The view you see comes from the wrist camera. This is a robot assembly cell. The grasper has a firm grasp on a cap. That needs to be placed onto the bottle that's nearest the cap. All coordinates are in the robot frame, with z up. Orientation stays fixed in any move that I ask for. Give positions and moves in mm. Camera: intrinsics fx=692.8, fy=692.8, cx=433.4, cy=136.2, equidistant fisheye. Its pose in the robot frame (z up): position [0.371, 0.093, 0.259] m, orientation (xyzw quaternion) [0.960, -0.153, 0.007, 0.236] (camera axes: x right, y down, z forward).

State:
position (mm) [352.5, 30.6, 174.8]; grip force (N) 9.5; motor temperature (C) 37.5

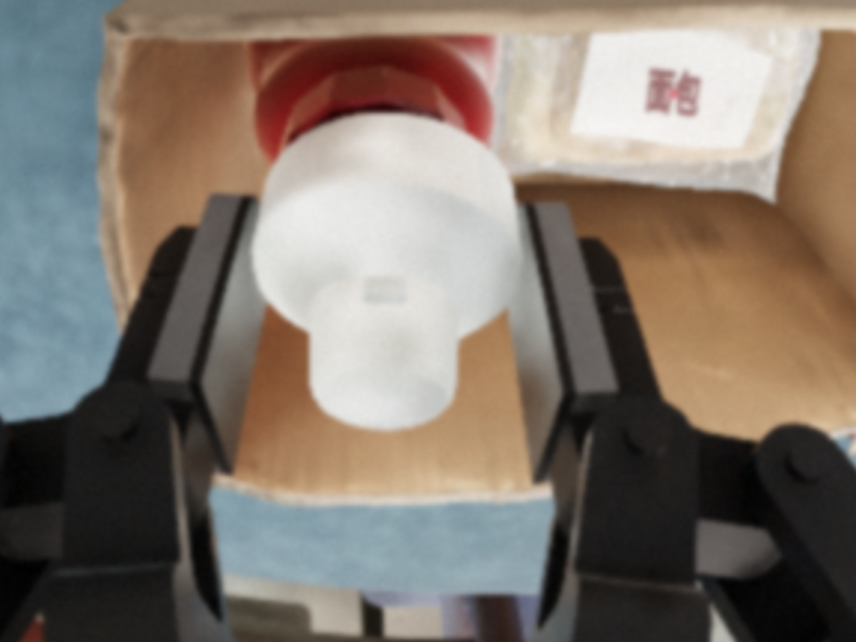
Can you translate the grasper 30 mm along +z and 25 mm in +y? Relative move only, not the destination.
[0.0, 25.0, 30.0]
